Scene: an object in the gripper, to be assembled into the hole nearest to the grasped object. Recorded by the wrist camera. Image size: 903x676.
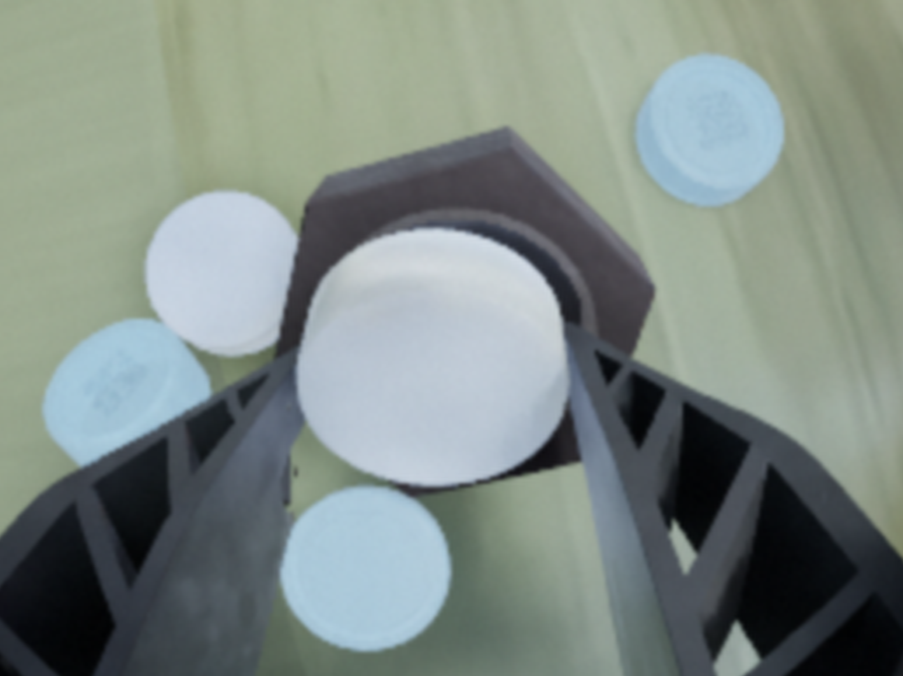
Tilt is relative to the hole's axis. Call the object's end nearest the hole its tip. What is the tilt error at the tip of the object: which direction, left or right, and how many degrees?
Left, 3°
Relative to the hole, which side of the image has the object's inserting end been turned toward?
Left
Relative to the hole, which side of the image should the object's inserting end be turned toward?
Right
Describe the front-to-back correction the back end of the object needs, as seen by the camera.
Leaning toward the camera
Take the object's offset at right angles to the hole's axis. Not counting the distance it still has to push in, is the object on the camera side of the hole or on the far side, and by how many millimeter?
On the camera side, 3.2 mm.
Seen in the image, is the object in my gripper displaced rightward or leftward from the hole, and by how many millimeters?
Leftward, 3.1 mm
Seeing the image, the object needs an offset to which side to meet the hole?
The right
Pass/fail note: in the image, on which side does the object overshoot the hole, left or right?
Left
